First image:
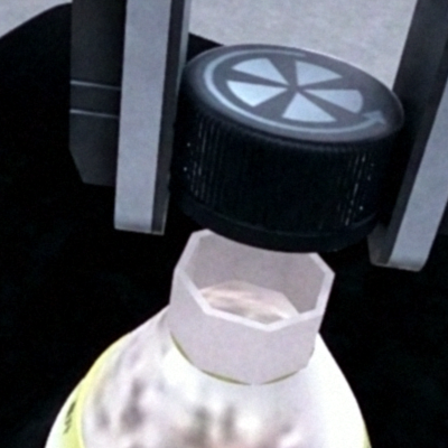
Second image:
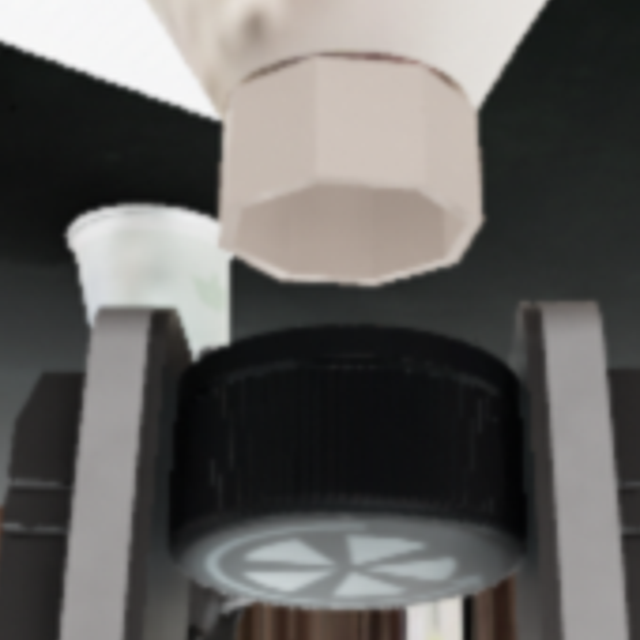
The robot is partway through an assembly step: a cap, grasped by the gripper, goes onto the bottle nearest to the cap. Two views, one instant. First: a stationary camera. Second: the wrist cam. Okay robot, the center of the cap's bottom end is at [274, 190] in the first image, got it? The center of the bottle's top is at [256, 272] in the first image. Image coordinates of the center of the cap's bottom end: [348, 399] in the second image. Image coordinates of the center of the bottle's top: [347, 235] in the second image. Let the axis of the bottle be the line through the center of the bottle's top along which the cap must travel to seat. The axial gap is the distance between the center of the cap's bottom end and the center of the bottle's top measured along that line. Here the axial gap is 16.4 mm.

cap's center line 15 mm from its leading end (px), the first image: [293, 96]
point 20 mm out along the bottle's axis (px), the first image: [279, 170]
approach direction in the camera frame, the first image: [-0.17, 0.70, 0.70]
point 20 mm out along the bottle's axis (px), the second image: [349, 436]
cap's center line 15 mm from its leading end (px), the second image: [348, 556]
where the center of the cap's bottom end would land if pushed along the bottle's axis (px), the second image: [347, 236]
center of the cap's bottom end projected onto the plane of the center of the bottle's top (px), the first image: [255, 273]

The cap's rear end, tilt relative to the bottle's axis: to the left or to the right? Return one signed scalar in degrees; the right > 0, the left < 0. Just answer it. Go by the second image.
0

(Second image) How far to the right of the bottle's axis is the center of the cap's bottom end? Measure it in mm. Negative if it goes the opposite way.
0.0

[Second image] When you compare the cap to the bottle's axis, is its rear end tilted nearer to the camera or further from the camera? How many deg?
nearer, 6 deg

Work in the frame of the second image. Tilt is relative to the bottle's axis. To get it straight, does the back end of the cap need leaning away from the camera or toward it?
Away from the camera
